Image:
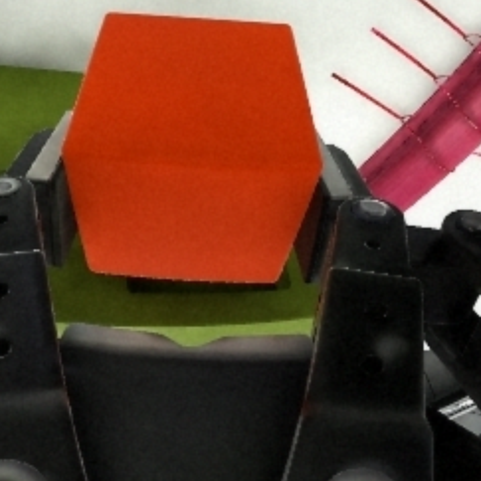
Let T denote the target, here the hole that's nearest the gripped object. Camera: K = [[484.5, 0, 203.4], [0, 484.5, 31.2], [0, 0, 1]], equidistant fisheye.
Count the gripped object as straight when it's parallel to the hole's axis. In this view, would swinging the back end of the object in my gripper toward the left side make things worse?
Yes
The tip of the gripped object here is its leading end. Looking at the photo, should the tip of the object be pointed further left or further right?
It should be pointed further left.
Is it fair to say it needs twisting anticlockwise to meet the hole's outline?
Yes
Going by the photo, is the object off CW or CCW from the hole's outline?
It's off 7° CW.
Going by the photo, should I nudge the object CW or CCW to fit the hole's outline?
Nudge it 7° CCW.
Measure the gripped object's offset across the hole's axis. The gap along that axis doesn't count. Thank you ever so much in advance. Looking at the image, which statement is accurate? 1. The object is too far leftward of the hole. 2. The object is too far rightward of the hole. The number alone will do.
1
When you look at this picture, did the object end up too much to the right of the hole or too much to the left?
left
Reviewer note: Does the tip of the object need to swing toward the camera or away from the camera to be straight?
The tip needs to swing 2° toward the camera.
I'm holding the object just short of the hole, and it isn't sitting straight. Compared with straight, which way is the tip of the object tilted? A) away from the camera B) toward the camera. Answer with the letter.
A
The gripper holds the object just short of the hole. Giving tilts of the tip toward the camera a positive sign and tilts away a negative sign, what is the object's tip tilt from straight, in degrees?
-2°
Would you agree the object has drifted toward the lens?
Yes
